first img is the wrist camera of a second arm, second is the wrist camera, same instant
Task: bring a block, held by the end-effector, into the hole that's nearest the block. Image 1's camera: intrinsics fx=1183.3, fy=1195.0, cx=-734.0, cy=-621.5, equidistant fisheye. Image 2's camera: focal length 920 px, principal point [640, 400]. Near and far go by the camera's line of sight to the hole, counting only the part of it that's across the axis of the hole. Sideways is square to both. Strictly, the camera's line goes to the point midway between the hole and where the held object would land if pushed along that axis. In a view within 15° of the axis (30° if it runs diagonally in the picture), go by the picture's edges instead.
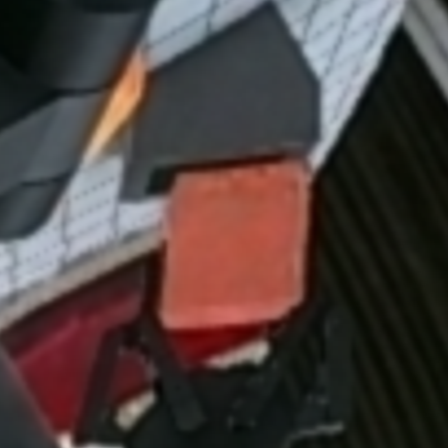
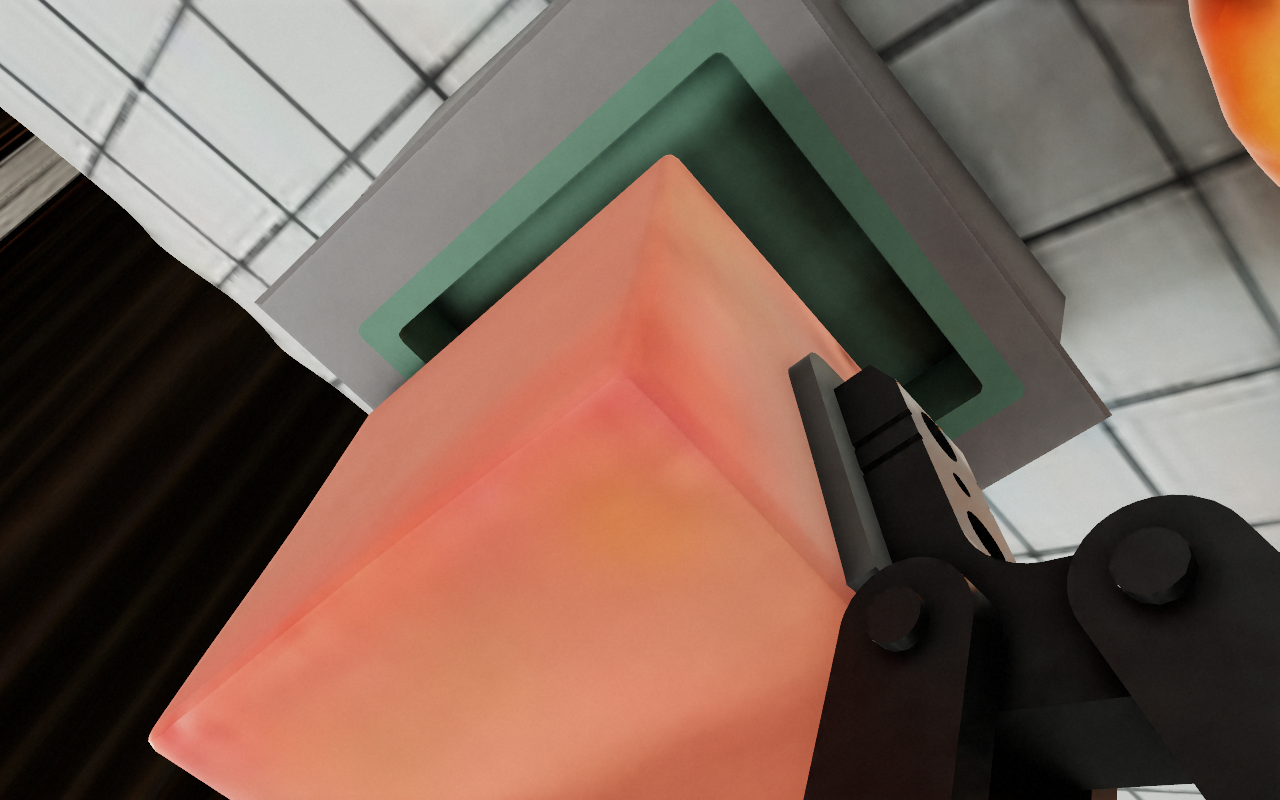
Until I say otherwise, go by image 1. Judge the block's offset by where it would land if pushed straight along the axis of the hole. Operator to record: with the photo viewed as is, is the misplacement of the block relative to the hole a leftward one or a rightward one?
Rightward
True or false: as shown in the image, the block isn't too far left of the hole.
True
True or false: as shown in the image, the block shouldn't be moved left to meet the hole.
False
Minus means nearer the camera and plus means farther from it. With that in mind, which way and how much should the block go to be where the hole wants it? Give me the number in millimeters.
+3.9 mm
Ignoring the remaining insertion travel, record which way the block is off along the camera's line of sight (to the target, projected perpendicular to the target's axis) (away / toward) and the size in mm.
Toward, 3.9 mm
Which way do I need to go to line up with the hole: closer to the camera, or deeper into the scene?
Deeper into the scene.
